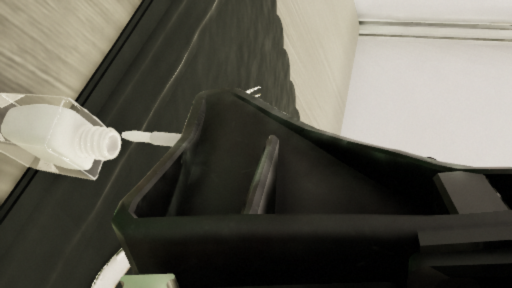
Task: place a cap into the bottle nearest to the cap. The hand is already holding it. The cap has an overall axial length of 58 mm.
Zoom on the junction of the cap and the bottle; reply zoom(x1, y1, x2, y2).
zoom(60, 60, 190, 190)
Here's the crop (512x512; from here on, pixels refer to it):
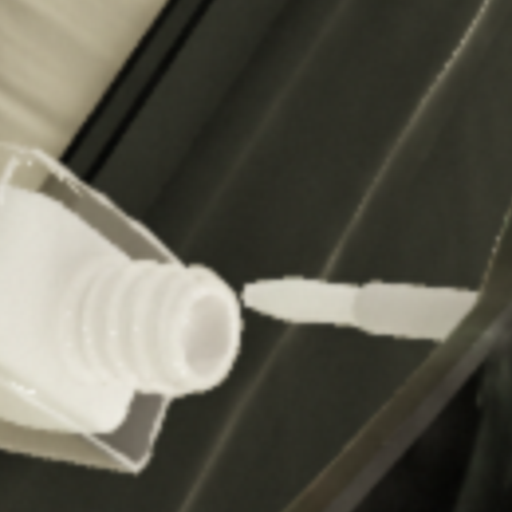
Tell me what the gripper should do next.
Shift the cap 0.39 cm toward the bottom of the picture and 0.20 cm to the far side. Then guide it straight in.
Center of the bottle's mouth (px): [209, 334]
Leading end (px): [250, 295]
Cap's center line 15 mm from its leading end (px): [399, 310]
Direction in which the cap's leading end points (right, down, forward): [-0.93, -0.09, 0.35]
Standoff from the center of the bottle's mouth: 0.52 cm
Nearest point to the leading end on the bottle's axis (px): [258, 340]
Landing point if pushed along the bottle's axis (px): [201, 289]
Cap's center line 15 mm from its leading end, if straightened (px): [399, 313]
